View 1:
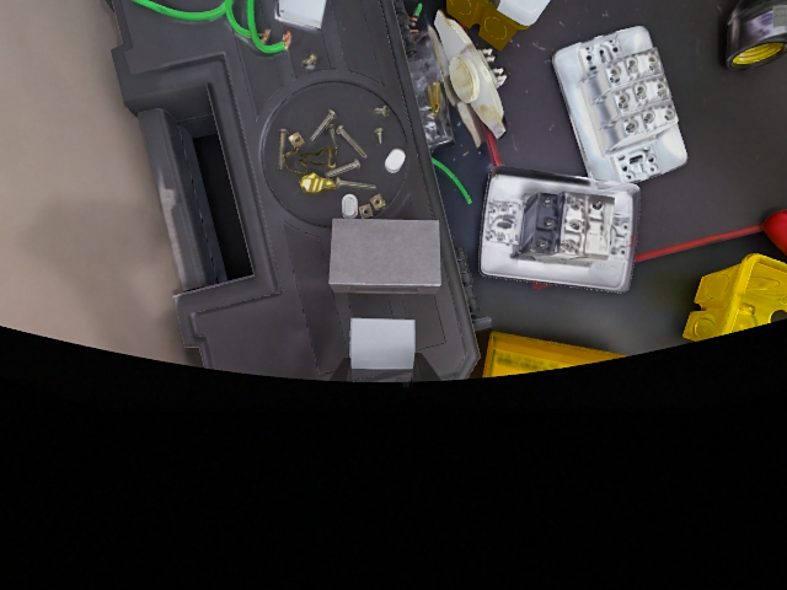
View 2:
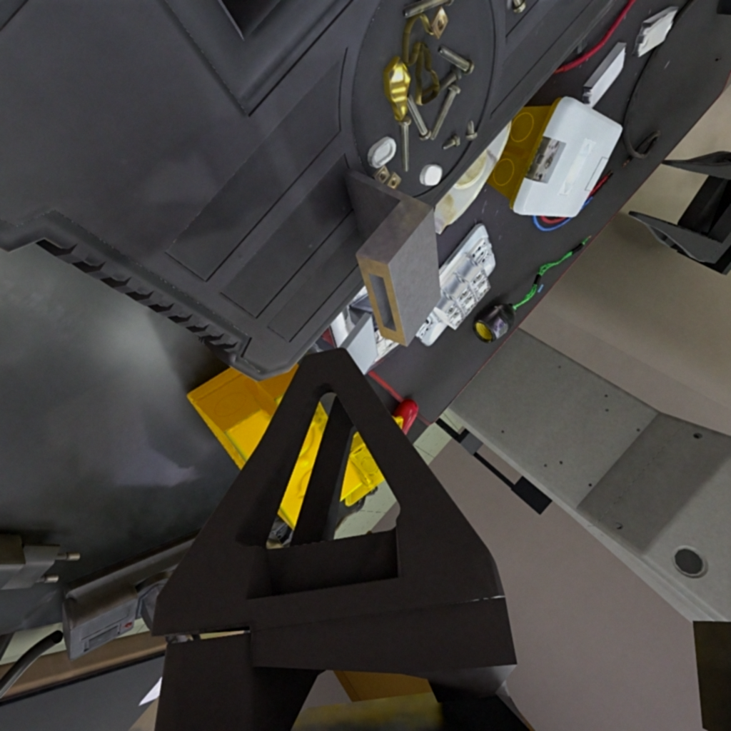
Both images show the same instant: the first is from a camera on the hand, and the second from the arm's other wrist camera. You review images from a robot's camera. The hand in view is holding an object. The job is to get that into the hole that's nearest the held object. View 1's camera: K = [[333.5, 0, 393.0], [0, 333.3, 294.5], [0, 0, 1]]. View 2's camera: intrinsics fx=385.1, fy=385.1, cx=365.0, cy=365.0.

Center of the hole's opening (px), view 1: (383, 289)
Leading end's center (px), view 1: (383, 319)
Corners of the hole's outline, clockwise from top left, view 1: (347, 286), (419, 287), (417, 291), (349, 290)
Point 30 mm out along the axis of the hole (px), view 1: (382, 356)
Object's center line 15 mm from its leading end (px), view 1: (382, 354)
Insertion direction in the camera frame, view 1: [0.01, -0.97, 0.26]
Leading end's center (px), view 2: (372, 335)
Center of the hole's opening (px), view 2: (383, 304)
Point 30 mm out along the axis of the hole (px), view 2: (339, 361)
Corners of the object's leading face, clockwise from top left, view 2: (365, 312), (371, 315), (378, 355), (373, 352)
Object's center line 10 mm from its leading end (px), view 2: (357, 355)
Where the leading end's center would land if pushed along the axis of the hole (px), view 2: (392, 307)
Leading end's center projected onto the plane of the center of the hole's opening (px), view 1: (383, 286)
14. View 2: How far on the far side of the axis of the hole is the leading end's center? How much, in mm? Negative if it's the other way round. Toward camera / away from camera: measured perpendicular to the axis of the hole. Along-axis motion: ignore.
-2
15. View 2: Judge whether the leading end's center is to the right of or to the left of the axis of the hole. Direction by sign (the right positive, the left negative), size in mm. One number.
4
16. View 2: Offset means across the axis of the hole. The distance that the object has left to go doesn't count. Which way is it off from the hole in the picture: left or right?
Right
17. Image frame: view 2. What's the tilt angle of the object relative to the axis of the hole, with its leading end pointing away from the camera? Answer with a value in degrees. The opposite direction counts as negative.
-0.4
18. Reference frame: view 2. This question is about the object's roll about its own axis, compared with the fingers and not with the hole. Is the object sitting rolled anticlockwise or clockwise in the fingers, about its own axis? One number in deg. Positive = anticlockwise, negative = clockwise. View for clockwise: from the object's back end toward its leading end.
-6.6
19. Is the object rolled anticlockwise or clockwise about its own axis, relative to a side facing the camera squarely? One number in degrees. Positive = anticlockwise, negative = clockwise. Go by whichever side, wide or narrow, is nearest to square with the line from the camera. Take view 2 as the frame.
23.8
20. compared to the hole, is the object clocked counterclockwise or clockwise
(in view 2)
clockwise
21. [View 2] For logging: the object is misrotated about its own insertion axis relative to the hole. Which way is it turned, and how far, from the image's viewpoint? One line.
clockwise 7.6 degrees
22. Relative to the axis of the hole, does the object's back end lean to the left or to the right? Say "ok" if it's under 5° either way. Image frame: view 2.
ok
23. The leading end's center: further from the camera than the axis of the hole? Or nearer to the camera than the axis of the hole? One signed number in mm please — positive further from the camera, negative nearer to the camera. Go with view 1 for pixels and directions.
-4
